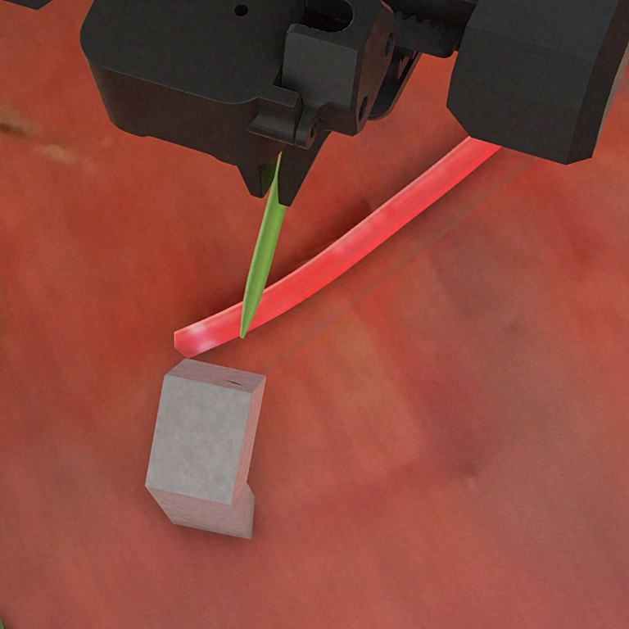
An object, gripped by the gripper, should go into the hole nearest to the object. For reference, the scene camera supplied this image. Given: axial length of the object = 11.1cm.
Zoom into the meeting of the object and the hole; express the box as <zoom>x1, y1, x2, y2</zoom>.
<zoom>140, 210, 340, 410</zoom>
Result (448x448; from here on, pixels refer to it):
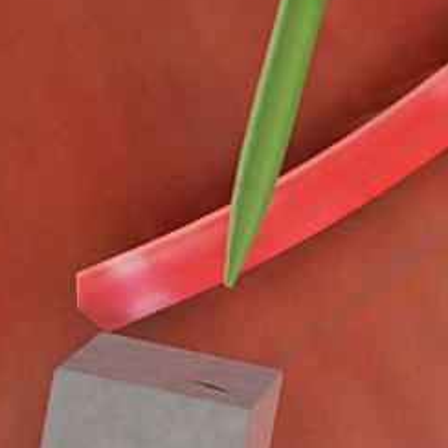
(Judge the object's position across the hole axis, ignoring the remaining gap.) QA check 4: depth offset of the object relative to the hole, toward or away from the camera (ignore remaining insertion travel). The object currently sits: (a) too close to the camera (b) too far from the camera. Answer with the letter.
a
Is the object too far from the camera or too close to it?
Too close to the camera, by 2.4 mm.
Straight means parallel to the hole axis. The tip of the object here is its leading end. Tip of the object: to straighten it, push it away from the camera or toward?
Toward
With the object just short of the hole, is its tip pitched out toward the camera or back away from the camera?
Back away from the camera
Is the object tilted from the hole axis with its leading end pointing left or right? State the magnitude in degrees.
Left, 4.1 degrees
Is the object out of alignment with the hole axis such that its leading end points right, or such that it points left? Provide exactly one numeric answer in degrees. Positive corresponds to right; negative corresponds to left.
-4.1
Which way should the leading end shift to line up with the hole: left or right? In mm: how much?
Right, 0.6 mm
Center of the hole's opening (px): [212, 387]
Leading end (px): [227, 287]
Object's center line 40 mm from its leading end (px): [296, 25]
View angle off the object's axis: 75.0 degrees
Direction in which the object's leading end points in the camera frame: [-0.26, 0.94, 0.23]
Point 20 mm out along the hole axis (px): [237, 256]
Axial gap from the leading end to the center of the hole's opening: 15.7 mm
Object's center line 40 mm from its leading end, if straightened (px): [277, 19]
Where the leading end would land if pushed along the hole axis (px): [208, 390]
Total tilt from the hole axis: 5.3 degrees
